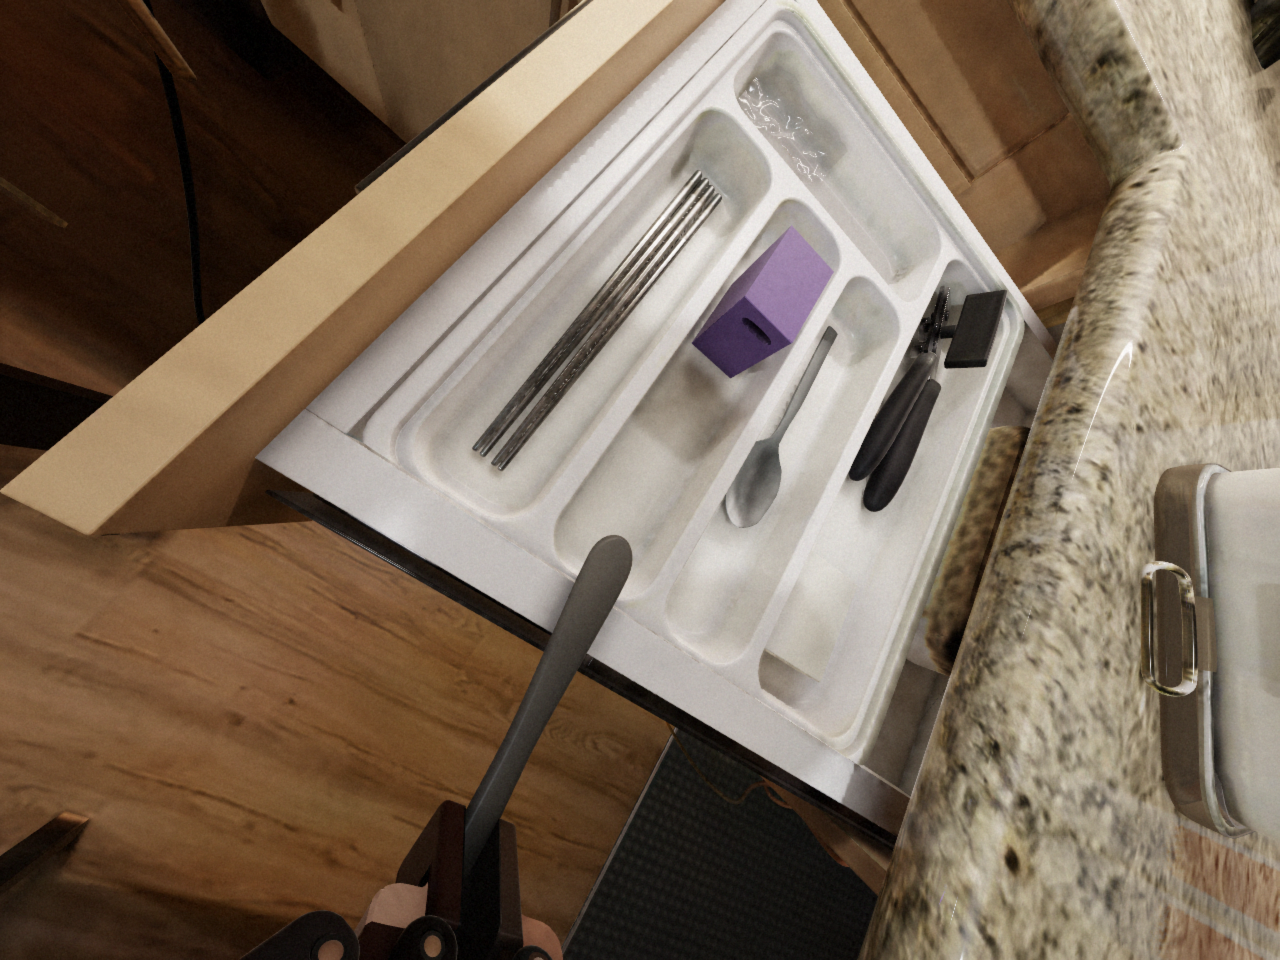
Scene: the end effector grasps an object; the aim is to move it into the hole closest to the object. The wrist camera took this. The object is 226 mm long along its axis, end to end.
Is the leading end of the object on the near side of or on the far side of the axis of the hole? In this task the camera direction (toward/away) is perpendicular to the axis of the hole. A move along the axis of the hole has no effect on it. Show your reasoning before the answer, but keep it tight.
Leading end at (622, 537), hole at (756, 331)
Gap along the axis ≈ 130.6 mm
Pushed straight in, it lands at (756, 325)
Its miss has a component of 5.3 px to the near side
Scale that way ≈ 1.43 px/mm
Offset = 5.3 / 1.43 = 3.7 mm
=> Near side
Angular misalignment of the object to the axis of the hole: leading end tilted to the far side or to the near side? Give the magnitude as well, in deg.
Far side, 12°
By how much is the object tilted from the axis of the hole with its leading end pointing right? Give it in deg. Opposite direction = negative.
-5
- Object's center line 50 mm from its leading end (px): (562, 652)
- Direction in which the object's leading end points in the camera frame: [0.42, -0.78, 0.46]
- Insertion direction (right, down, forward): [0.52, -0.81, 0.26]
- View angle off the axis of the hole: 48°
